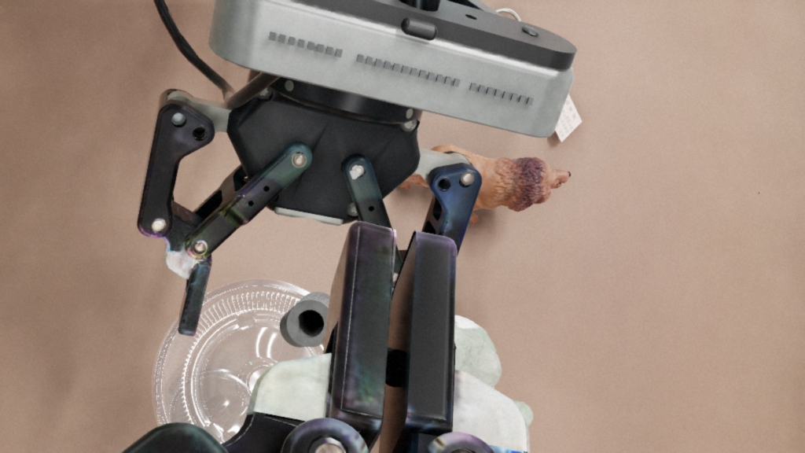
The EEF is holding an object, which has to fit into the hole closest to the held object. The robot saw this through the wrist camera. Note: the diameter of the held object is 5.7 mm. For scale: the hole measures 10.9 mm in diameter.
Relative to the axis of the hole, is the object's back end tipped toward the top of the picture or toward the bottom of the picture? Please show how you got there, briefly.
Leading end at (329, 342)
50 mm back along its center line: (339, 345)
If it were straight, that would be at (321, 364)
The difference has a component of 17.9 px toward the top of the picture
At about 3.28 px/mm, that's 17.9 / 3.28 = 5.5 mm
Its back end leans asin(5.5 / 50) = 6° that way, so its leading end points toward the bottom of the picture
=> Up
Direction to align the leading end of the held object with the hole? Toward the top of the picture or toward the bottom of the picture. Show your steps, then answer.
Leading end at (329, 342), hole at (310, 323)
Gap along the axis ≈ 29.9 mm
Pushed straight in, it lands at (333, 332)
Its miss has a component of 8.5 px toward the bottom of the picture
Scale that way ≈ 2.53 px/mm
Offset = 8.5 / 2.53 = 3.4 mm
=> Up
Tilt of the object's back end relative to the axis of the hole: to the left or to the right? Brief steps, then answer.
Leading end at (329, 342)
50 mm back along its center line: (339, 345)
If it were straight, that would be at (321, 364)
The difference has a component of 17.7 px to the right
At about 3.29 px/mm, that's 17.7 / 3.29 = 5.4 mm
Its back end leans asin(5.4 / 50) = 6° that way, so its leading end points to the left
=> Right
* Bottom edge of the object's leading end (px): (329, 350)
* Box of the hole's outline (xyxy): [296, 310, 323, 337]
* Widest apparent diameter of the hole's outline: 28 px
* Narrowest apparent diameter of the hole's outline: 27 px
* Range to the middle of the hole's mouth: 35.0 cm
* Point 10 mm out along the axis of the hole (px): (308, 326)
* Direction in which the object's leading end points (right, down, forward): [-0.14, 0.11, 0.98]
